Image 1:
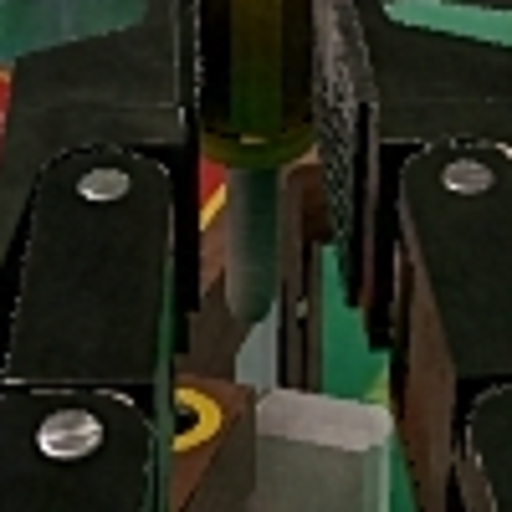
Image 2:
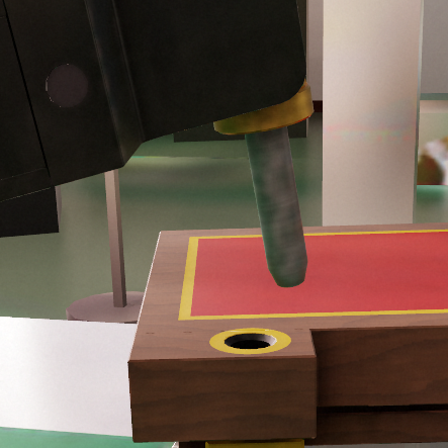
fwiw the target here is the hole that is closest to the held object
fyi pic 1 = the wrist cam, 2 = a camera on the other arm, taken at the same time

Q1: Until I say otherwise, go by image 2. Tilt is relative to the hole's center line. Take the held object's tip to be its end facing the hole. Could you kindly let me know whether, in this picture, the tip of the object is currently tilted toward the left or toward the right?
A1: The tip is tilted toward the right.

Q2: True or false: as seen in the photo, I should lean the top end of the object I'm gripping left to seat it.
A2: False

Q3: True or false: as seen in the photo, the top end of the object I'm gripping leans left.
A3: True

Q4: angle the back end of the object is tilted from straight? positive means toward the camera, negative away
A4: +3°

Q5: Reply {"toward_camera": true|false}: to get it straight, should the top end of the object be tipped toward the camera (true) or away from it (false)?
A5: {"toward_camera": false}

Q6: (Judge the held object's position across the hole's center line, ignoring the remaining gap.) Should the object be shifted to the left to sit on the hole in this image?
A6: Yes

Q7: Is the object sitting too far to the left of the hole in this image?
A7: No

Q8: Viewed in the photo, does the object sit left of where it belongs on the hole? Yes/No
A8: No

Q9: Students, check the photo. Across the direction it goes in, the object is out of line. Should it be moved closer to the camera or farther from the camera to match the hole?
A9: Farther

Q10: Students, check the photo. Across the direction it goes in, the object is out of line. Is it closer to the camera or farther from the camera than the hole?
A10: Closer
